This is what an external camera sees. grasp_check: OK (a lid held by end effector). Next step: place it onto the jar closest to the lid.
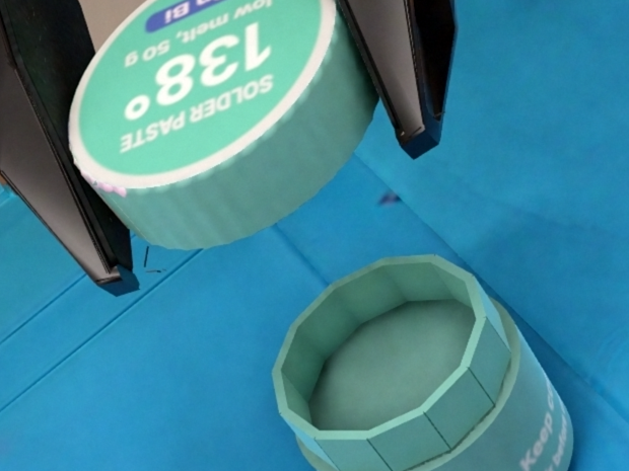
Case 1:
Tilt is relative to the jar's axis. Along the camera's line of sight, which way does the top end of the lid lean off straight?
Toward the camera
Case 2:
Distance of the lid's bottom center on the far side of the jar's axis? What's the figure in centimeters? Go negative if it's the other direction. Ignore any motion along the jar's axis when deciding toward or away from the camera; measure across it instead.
0.06
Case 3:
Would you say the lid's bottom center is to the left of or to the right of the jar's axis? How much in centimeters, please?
0.29 cm right
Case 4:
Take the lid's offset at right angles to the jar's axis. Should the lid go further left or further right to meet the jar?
left
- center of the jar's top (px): [375, 345]
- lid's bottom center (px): [244, 129]
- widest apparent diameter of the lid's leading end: 309 px
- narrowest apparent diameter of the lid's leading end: 184 px
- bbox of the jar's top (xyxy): [271, 255, 485, 439]
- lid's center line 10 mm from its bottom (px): [205, 77]
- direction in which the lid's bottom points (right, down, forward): [0.54, 0.53, 0.65]
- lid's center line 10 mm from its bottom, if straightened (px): [204, 75]
